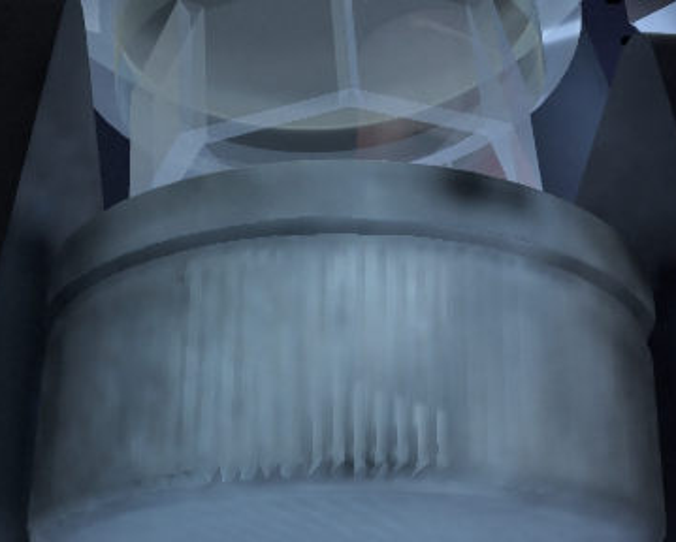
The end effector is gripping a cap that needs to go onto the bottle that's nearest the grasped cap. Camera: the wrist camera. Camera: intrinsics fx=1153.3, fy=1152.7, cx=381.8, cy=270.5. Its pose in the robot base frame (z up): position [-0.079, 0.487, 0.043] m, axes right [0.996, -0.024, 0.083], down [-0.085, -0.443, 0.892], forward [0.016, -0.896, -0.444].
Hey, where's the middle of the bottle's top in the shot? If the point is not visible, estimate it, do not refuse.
(340,211)
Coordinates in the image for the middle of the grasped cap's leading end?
(349,317)
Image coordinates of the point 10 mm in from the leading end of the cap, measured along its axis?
(347,523)
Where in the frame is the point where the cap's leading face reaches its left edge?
(51,320)
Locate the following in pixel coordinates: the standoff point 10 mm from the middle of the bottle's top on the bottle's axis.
(353,376)
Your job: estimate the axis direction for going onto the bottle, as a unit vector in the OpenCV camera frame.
[-0.08, -0.89, 0.44]
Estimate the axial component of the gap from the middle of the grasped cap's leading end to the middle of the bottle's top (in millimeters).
9.4 mm
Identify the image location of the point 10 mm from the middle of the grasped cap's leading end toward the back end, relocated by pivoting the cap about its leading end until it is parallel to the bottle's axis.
(365,523)
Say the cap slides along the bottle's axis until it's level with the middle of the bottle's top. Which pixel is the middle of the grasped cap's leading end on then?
(336,152)
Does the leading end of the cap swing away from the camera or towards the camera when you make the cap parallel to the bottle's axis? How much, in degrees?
Towards, 1°
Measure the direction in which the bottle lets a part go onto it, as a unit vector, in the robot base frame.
[0.00, 0.00, -1.00]
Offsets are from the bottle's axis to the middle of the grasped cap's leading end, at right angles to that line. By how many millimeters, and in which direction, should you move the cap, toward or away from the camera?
6.2 mm away from the camera
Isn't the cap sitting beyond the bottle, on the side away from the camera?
No
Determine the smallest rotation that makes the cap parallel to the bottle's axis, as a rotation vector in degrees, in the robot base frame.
[1, 4, 0]
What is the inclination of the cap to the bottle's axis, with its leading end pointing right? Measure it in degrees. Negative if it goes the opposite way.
4
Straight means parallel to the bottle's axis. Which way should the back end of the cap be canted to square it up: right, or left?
It should be canted right.
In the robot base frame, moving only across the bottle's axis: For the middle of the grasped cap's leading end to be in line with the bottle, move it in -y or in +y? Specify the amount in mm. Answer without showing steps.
-y, 6.2 mm
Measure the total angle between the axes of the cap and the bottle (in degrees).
4°
